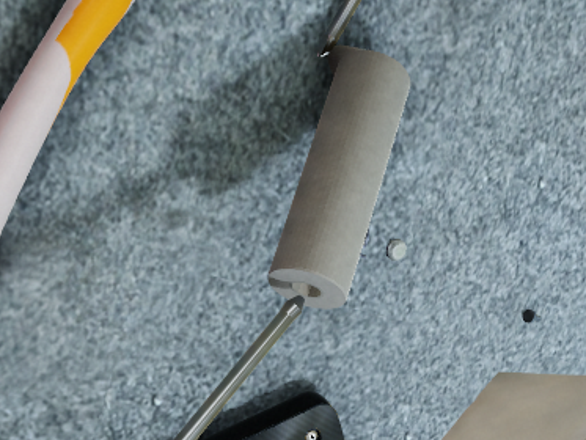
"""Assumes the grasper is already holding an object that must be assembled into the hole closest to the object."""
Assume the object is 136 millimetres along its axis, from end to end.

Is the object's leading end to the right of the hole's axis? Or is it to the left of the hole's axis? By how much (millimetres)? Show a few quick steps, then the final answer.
Leading end at (301, 297), hole at (306, 289)
Gap along the axis ≈ 2.4 mm
Pushed straight in, it lands at (304, 288)
Its miss has a component of 2.6 px to the left
Scale that way ≈ 4.39 px/mm
Offset = 2.6 / 4.39 = 0.6 mm
Answer: left, 0.6 mm
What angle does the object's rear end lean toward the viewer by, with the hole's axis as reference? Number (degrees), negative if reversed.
2
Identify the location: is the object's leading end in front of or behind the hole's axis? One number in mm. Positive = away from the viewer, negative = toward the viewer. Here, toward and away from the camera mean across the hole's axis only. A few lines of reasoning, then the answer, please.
Leading end at (301, 297), hole at (306, 289)
Gap along the axis ≈ 2.4 mm
Pushed straight in, it lands at (304, 288)
Its miss has a component of 0.6 px toward the viewer
Scale that way ≈ 1.79 px/mm
Offset = 0.6 / 1.79 = 0.3 mm
Answer: -0.3
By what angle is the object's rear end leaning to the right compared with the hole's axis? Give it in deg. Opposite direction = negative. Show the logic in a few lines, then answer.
Leading end at (301, 297)
30 mm back along its center line: (221, 398)
If it were straight, that would be at (262, 420)
The difference has a component of 45.2 px to the left
At about 4.65 px/mm, that's 45.2 / 4.65 = 9.7 mm
Its rear end leans asin(9.7 / 30) = 19° that way, so its leading end points to the right
Answer: -19
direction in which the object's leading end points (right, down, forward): [0.57, -0.75, 0.34]
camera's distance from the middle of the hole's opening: 19.4 cm
